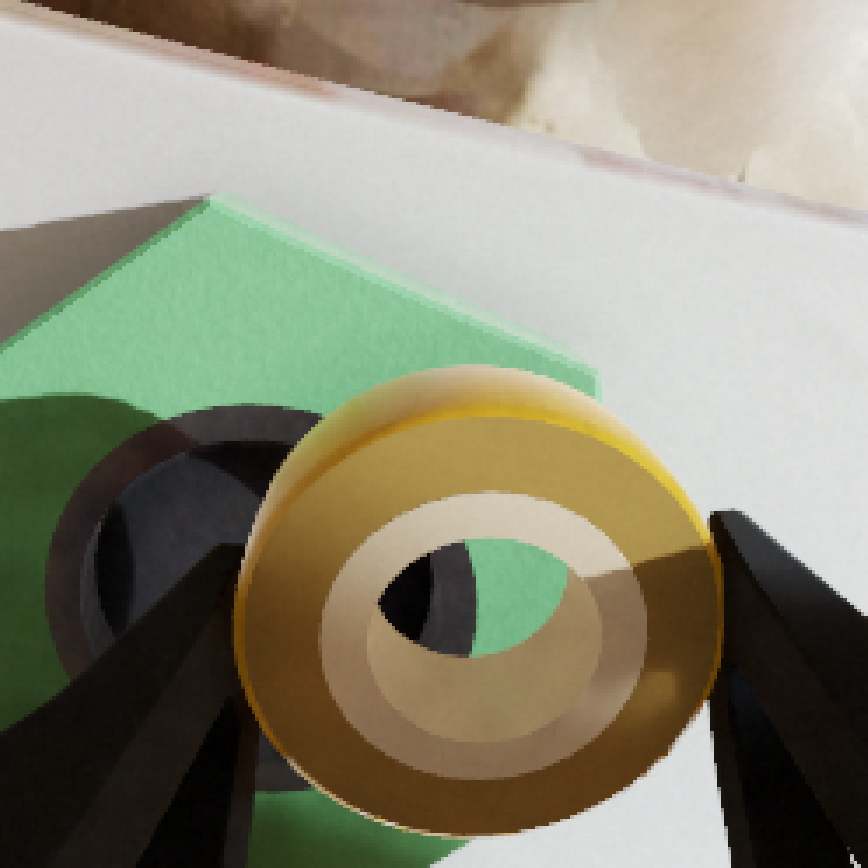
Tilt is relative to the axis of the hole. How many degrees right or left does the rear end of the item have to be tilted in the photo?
3.1° right.

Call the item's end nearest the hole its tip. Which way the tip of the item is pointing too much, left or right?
It points too much to the right.

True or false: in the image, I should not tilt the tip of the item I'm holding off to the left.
False

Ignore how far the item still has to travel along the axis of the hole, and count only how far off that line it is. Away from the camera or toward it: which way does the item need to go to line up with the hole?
away

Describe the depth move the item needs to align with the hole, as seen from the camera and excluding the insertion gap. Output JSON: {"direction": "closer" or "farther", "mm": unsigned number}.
{"direction": "farther", "mm": 13.8}

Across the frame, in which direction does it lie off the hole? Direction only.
right
